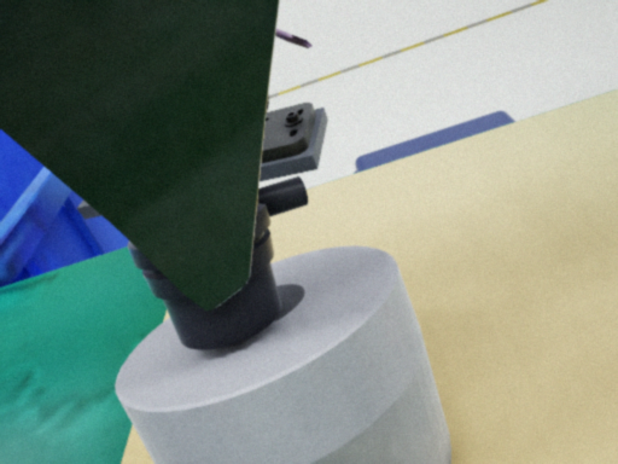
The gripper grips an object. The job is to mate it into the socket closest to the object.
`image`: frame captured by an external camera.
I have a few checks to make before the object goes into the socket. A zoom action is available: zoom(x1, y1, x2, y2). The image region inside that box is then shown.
zoom(70, 164, 370, 464)
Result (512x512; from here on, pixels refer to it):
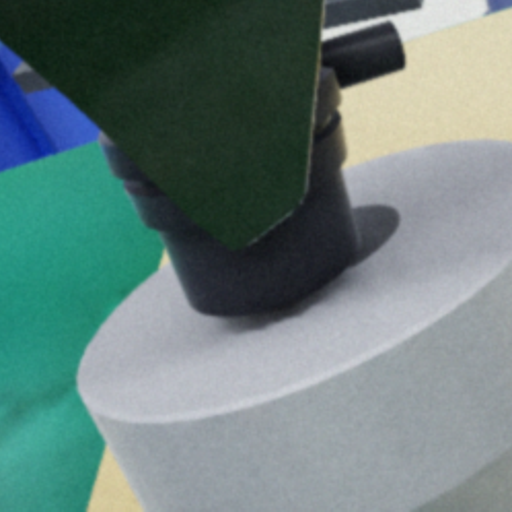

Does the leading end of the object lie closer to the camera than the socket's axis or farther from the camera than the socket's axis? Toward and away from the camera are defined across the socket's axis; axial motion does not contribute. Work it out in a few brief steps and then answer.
Leading end at (274, 265), socket at (318, 248)
Gap along the axis ≈ 3.5 mm
Pushed straight in, it lands at (283, 284)
Its miss has a component of 17.0 px closer to the camera
Scale that way ≈ 2.09 px/mm
Offset = 17.0 / 2.09 = 8.1 mm
Answer: Closer

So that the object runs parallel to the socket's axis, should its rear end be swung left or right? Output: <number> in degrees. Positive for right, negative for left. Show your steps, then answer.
Leading end at (274, 265)
10 mm back along its center line: (255, 209)
If it were straight, that would be at (248, 209)
The difference has a component of 6.6 px right
At about 6.58 px/mm, that's 6.6 / 6.58 = 1.0 mm
Its rear end leans asin(1.0 / 10) = 6° that way, so its leading end points left
Answer: -6

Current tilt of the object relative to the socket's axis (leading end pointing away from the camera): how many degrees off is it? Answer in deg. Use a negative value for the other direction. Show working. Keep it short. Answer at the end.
If it were straight, the object would be seen about 71° from end-on
It's seen about 66° from end-on
Its rear end leans 71 - 66 = 5° closer to the camera, so its leading end points farther from the camera
Answer: 5

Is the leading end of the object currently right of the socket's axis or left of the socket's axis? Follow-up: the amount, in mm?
7.5 mm left
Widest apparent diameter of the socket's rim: 180 px
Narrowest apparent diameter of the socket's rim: 60 px
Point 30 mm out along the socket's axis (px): (246, 88)
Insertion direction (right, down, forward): [0.36, 0.90, 0.23]
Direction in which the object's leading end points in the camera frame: [0.25, 0.92, 0.30]
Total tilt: 8°
